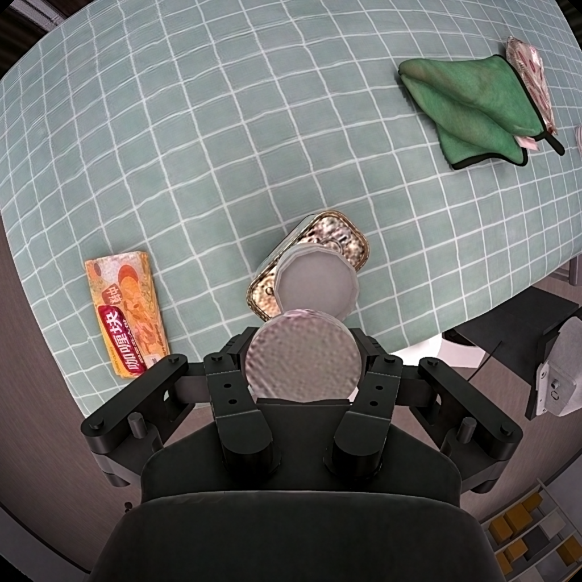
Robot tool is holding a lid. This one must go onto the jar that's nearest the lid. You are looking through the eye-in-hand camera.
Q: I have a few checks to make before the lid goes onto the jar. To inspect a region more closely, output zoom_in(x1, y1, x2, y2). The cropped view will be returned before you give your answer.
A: zoom_in(210, 200, 470, 460)
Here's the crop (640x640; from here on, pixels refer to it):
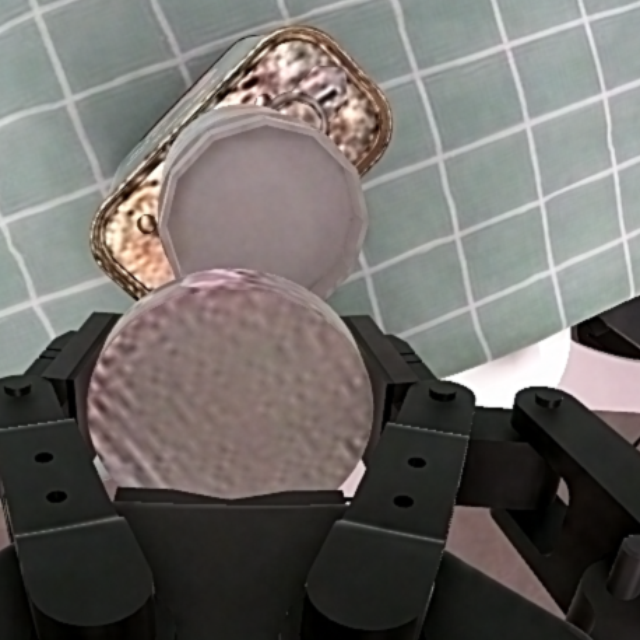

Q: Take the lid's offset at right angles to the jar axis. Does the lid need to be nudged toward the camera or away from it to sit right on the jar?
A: Toward it

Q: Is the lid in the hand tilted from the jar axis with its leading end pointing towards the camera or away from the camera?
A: Away

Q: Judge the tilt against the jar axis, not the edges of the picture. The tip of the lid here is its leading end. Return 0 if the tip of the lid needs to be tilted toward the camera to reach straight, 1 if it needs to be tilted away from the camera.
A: 0

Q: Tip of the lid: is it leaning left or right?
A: Right.

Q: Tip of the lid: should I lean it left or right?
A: Left.

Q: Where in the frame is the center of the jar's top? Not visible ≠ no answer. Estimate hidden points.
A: (266, 225)

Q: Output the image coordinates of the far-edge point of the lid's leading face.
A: (268, 497)

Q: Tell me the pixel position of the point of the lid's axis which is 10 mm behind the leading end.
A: (229, 421)

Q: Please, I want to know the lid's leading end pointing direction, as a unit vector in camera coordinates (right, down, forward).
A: [0.04, -0.25, 0.97]

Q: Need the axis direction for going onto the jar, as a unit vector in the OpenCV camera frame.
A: [-0.06, -0.26, 0.96]

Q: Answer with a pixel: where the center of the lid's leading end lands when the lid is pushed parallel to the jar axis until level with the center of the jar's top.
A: (217, 337)

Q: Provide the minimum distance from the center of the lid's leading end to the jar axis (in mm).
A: 30
